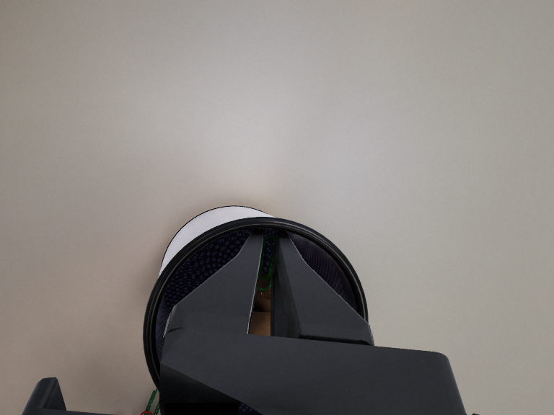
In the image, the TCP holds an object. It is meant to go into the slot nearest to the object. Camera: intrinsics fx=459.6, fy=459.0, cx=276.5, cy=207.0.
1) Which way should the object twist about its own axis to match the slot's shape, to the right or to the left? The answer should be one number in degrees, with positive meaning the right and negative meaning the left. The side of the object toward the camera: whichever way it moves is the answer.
-4.5

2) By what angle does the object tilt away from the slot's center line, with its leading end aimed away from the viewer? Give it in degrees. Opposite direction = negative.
+0.6

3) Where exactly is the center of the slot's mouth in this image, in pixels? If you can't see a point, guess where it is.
(274, 296)

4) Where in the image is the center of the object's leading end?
(262, 290)

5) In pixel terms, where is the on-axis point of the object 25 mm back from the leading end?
(268, 240)

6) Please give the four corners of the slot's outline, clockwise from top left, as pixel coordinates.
(260, 292), (287, 293), (287, 300), (260, 298)

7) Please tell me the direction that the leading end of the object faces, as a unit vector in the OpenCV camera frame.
[-0.12, 0.91, 0.40]

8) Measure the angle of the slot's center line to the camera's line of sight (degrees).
55.9 degrees

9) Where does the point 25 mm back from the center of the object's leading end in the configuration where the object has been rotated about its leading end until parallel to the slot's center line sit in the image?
(267, 239)

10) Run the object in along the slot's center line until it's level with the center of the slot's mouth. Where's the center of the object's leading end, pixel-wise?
(261, 295)
